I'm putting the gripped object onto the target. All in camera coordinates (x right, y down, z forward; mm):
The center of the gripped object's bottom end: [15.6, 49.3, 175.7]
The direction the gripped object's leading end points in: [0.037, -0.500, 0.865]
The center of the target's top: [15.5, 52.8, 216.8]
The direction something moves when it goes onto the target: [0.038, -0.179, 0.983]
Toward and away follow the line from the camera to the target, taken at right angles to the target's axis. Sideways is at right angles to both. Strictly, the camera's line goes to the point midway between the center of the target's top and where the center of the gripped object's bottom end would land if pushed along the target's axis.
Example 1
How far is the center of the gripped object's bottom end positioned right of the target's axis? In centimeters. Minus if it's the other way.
0.3

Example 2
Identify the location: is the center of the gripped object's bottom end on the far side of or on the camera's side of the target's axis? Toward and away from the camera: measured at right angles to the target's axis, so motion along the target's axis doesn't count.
Camera's side

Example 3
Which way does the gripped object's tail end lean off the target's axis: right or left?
Left

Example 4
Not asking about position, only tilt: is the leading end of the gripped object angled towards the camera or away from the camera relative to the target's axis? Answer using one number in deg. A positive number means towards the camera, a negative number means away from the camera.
19.6
